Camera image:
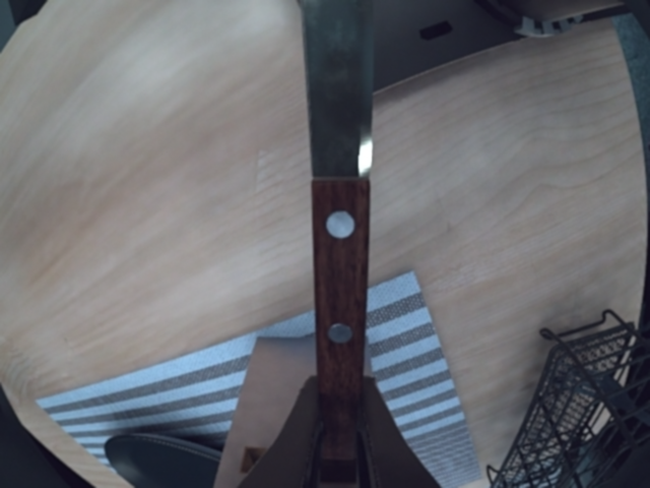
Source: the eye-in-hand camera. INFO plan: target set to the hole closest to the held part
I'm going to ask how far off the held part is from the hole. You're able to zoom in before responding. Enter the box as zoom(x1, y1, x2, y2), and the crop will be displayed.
zoom(270, 328, 430, 488)
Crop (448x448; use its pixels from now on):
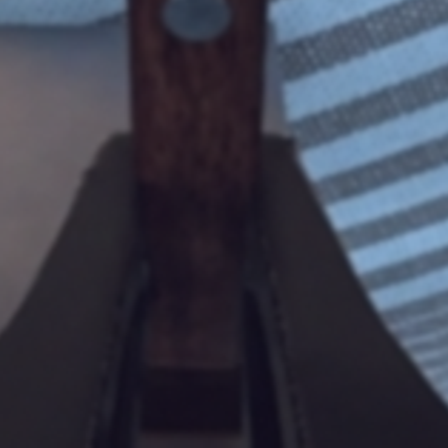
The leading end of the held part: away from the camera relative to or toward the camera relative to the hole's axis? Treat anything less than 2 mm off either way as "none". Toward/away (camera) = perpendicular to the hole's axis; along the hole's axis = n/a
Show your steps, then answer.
Leading end at (193, 339), hole at (194, 380)
Gap along the axis ≈ 7.4 mm
Pushed straight in, it lands at (193, 364)
Its miss has a component of 16.2 px away from the camera
Scale that way ≈ 5.89 px/mm
Offset = 16.2 / 5.89 = 2.8 mm
Final answer: Away
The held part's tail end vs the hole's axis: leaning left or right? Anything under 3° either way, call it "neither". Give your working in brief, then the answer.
Leading end at (193, 339)
50 mm back along its center line: (198, 83)
If it were straight, that would be at (188, 81)
The difference has a component of 9.3 px right
At about 10.25 px/mm, that's 9.3 / 10.25 = 0.9 mm
Its tail end leans asin(0.9 / 50) = 1° that way, so its leading end points left
Final answer: neither
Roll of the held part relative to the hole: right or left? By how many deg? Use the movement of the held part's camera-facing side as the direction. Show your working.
Across its leading end, its midline runs from (141, 336) to (245, 340)
Matched to the hole, that would run from (141, 339) to (245, 338)
So it's rolled about 3° left
Final answer: Left, 3°
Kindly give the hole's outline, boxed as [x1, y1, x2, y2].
[118, 329, 271, 432]
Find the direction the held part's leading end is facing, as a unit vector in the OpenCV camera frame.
[0.02, 0.92, 0.40]
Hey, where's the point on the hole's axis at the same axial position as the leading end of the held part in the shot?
(194, 356)
